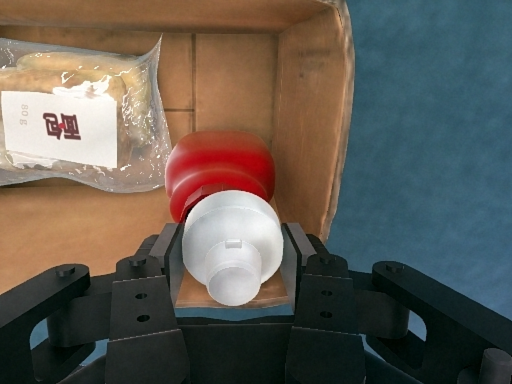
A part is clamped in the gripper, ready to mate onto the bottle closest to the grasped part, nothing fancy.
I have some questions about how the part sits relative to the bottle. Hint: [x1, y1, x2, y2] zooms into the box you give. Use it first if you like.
[110, 100, 300, 290]
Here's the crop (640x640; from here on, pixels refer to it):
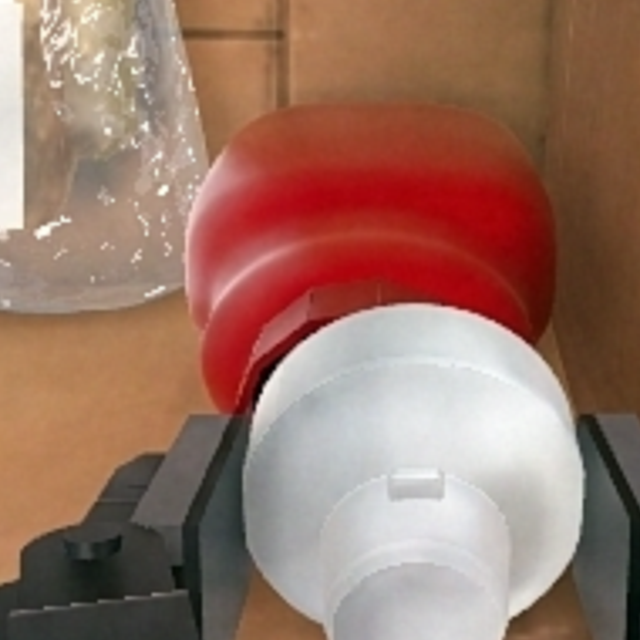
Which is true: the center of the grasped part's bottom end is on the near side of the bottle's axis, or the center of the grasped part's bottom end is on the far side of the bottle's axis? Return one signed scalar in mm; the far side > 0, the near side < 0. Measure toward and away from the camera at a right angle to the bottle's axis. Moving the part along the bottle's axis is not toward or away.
-0.6
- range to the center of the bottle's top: 16.8 cm
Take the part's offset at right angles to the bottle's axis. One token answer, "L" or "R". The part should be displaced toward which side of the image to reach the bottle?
L
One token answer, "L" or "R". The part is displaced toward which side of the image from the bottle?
R
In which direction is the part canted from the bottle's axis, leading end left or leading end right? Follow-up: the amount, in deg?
0°
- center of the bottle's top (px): (366, 436)
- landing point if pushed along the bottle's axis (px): (413, 432)
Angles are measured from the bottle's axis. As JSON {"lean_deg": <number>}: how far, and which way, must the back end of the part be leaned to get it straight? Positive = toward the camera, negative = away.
{"lean_deg": 7}
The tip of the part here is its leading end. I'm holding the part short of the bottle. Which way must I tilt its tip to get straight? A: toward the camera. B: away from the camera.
B
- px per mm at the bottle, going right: 7.6
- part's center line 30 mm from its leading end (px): (416, 595)
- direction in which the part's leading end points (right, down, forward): [-0.06, -0.45, 0.89]
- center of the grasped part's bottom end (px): (413, 445)
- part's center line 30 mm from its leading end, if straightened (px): (418, 567)
